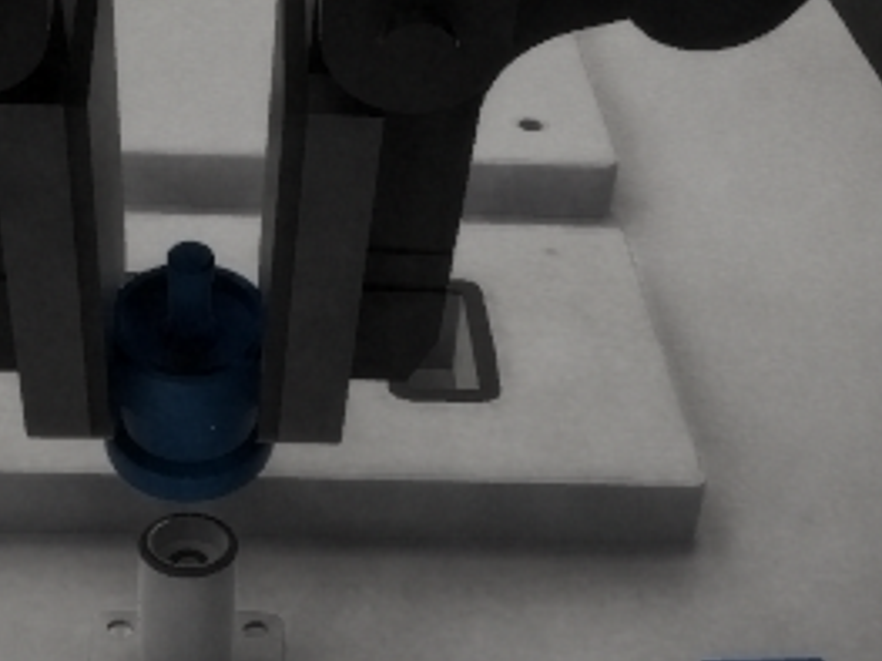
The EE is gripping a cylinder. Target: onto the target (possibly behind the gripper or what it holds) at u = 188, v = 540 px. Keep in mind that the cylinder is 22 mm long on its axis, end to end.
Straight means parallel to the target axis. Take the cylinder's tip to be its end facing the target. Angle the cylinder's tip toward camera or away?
toward

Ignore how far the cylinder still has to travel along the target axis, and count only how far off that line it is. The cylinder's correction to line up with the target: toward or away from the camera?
Toward

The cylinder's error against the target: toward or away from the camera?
Away

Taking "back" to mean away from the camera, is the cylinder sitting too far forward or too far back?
too far back
